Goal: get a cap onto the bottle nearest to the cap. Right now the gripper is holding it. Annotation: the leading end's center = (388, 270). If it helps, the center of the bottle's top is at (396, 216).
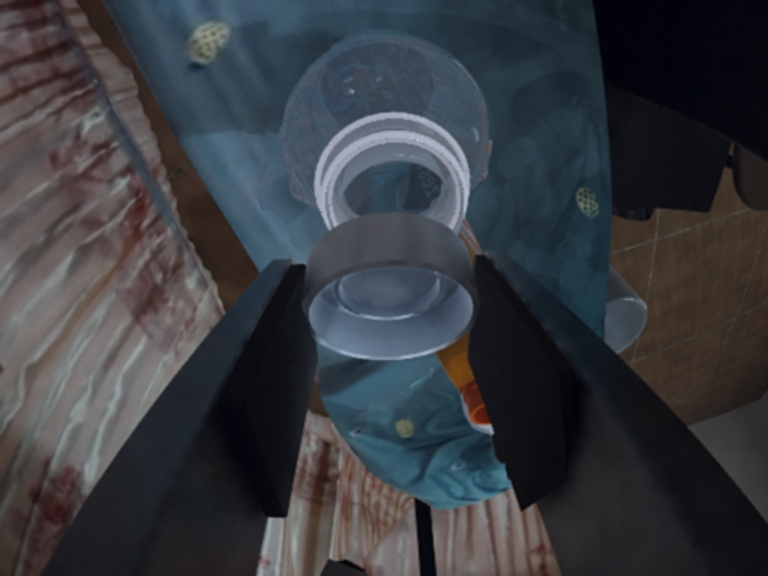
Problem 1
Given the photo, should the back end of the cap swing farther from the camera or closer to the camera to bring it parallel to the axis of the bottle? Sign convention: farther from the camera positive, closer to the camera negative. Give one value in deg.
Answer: -14
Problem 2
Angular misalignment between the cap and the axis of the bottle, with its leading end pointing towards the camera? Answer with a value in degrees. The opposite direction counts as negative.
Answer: 14
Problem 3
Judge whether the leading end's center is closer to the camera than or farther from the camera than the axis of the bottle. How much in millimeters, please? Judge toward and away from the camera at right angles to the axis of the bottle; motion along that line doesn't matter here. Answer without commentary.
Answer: 7.3 mm farther
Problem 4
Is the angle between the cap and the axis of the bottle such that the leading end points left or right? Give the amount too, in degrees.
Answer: 1° right
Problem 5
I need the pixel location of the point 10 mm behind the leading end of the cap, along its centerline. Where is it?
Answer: (390, 310)
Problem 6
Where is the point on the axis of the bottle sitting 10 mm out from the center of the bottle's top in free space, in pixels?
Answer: (399, 239)
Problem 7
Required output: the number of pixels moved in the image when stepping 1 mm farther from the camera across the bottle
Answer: 4.0
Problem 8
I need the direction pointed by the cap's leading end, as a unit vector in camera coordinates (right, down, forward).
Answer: [-0.04, -0.79, 0.61]
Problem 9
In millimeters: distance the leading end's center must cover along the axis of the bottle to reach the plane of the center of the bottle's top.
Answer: 10.0 mm
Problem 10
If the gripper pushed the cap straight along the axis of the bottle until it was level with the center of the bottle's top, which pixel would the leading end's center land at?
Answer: (386, 245)
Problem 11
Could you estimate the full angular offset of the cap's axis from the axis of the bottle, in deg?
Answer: 14
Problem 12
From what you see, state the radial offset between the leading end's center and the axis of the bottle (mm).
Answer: 7.8
